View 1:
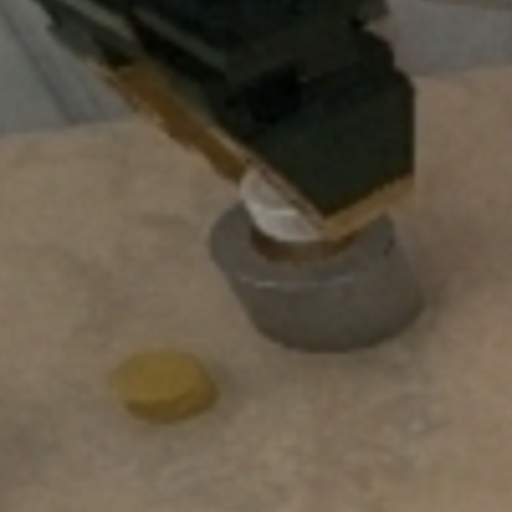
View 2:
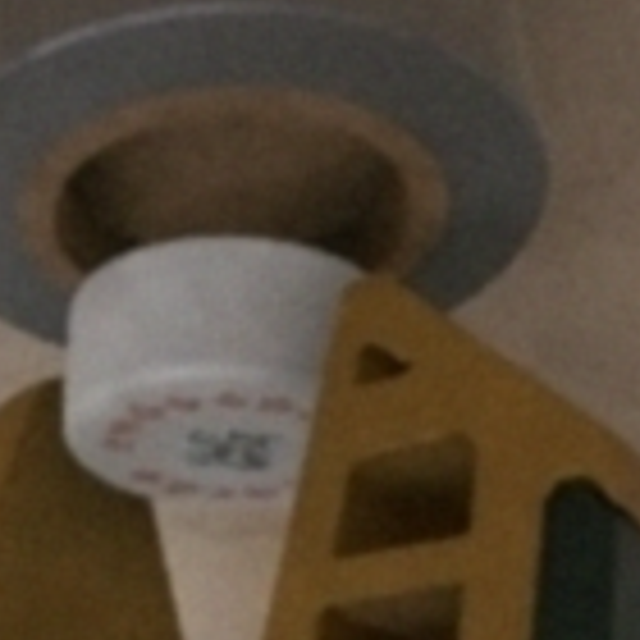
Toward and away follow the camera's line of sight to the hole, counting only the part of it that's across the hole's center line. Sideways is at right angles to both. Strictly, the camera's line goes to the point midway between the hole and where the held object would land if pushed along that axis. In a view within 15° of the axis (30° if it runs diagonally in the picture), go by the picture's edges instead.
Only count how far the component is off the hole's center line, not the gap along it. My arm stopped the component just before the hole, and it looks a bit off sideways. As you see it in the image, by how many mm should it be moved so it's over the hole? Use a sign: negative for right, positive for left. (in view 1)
+3.5 mm
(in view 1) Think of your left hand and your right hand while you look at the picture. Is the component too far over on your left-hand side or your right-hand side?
It's too far over on the right-hand side.
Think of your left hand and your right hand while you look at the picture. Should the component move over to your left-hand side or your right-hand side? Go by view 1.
It should move over to the left-hand side.
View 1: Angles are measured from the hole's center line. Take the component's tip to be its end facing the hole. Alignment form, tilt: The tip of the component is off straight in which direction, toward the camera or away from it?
The tip is off straight by 4° away from the camera.
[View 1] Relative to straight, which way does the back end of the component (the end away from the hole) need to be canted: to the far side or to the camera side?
Far side
